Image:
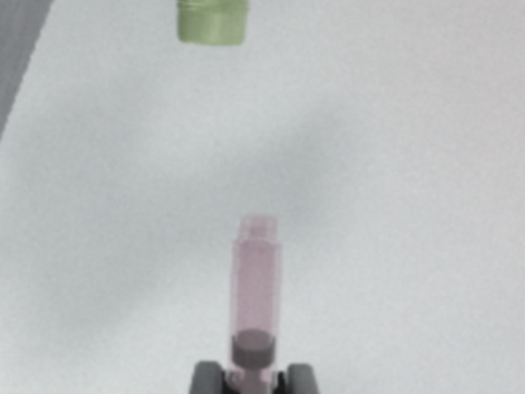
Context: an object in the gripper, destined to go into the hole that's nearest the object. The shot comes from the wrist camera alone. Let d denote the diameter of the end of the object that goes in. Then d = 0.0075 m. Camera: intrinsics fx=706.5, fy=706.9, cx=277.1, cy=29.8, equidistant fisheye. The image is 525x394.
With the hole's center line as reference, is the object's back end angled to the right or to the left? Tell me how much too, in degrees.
1 degree right
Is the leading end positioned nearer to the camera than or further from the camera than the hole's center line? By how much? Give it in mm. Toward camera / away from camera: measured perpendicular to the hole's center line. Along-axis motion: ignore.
Can't tell exactly from this view: probably between 2.0 mm further and 12.0 mm further. I'd look again from closer, or from another side.
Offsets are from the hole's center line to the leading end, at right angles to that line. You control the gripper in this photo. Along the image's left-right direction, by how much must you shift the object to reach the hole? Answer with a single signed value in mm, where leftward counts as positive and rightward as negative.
+7.4 mm
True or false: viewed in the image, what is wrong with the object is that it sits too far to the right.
True
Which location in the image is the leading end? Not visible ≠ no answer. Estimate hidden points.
(258, 220)
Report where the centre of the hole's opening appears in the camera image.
(211, 41)
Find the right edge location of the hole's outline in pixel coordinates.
(240, 43)
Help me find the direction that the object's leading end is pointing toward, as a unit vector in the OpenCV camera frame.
[0.05, -0.99, -0.12]
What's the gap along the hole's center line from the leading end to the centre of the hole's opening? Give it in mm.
25.3 mm
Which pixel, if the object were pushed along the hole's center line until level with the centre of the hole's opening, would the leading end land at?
(269, 39)
